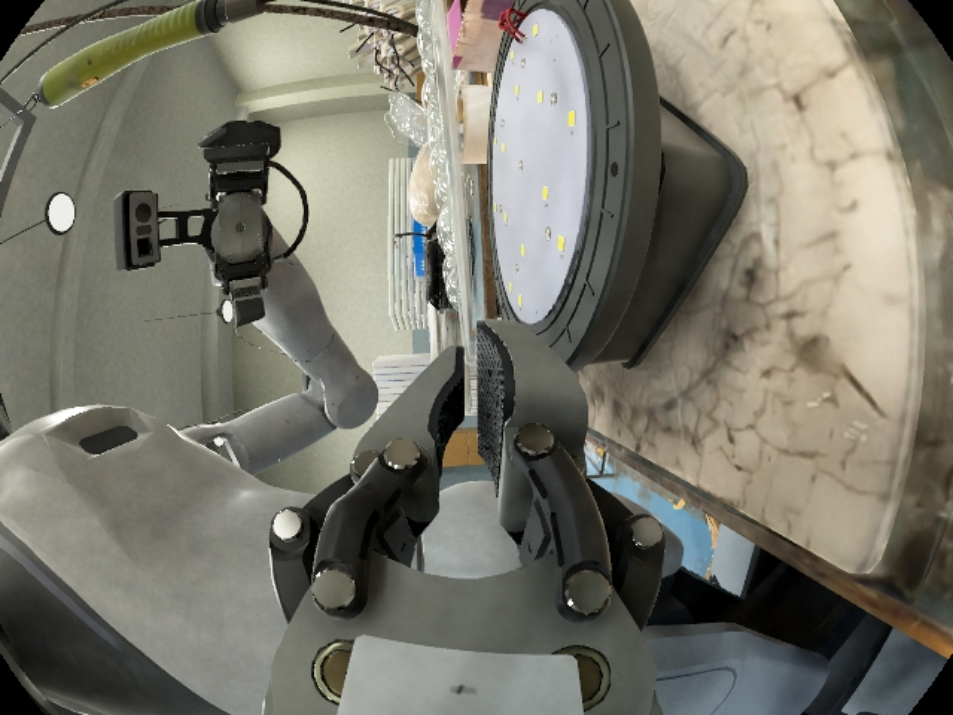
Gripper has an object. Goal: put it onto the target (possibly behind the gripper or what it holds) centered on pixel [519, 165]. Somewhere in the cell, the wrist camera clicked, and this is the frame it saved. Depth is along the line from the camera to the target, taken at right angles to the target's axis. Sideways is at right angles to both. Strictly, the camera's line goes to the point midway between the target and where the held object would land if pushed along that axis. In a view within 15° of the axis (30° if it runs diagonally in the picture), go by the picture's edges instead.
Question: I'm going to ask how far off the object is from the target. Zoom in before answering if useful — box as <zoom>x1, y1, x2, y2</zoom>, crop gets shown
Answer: <zoom>240, 0, 730, 490</zoom>
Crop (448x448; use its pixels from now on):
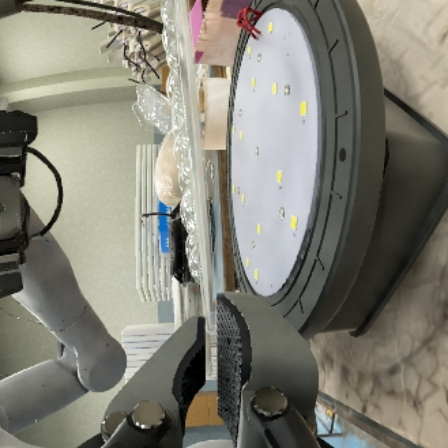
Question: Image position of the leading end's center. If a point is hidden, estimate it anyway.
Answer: x=192, y=134
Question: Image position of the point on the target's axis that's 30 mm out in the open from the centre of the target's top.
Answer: x=199, y=150
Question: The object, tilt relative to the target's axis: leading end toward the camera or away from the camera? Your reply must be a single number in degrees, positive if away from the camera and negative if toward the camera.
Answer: -3
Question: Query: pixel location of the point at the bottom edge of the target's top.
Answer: x=249, y=284
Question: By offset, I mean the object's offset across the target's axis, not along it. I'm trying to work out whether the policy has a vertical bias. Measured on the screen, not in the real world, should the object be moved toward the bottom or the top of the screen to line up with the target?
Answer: Bottom
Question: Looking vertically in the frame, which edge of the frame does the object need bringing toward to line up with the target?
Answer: The bottom edge
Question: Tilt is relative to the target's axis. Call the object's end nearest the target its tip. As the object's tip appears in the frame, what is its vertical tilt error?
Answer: Tip tilted up
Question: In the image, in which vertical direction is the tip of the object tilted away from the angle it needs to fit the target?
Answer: Up
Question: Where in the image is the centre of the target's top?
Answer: x=256, y=151
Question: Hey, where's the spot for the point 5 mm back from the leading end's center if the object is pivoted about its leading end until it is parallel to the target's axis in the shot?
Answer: x=182, y=134
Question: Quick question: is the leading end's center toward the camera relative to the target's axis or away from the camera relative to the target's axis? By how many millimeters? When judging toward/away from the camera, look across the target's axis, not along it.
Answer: Unclear from this view: probably between 14.0 mm toward and 1.0 mm toward. I'd look again from closer, or from another side.
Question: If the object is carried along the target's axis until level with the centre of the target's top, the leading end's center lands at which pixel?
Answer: x=258, y=136
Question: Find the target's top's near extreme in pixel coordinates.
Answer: x=314, y=161
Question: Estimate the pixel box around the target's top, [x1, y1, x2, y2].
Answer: [230, 8, 315, 296]
